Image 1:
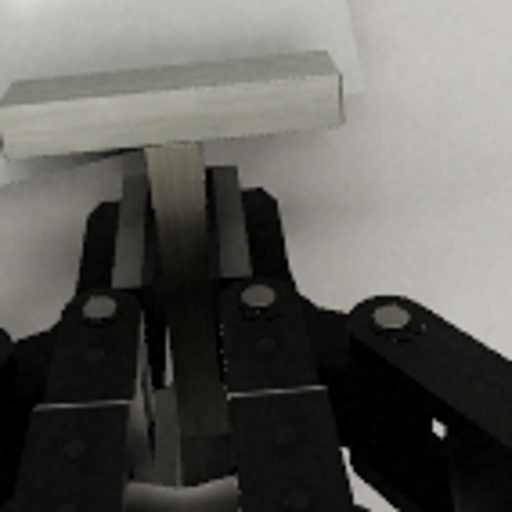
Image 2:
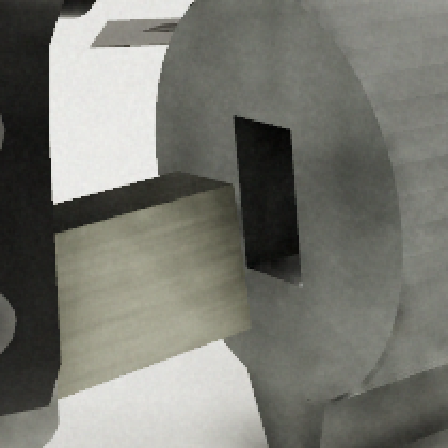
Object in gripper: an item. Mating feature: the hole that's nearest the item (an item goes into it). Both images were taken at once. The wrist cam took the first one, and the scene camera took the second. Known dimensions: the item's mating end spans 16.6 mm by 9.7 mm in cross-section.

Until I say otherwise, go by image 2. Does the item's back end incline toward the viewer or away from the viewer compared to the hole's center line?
toward

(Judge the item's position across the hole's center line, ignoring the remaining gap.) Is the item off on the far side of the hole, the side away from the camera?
Yes

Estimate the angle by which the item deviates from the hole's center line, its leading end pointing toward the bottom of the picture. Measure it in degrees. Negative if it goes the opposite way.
-3

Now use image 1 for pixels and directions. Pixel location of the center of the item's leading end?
[205, 410]

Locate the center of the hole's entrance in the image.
[206, 454]

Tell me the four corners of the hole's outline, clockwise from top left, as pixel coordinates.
[178, 425], [231, 424], [236, 486], [178, 488]

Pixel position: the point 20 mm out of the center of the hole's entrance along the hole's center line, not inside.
[203, 368]

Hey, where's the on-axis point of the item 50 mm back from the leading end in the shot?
[179, 178]

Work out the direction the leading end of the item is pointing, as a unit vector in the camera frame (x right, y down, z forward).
[0.10, 0.95, 0.28]

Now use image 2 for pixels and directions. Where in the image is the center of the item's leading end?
[217, 249]

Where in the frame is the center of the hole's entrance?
[267, 201]

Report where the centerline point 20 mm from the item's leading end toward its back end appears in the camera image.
[63, 298]

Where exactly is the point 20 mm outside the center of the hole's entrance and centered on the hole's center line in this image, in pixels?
[112, 236]

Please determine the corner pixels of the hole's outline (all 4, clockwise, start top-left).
[233, 115], [290, 129], [302, 287], [246, 267]

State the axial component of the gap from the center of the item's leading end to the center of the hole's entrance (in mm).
7.3 mm

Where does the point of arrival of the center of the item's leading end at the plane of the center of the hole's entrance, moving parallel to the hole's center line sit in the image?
[270, 236]

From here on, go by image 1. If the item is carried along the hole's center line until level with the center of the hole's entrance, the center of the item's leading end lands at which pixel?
[206, 440]
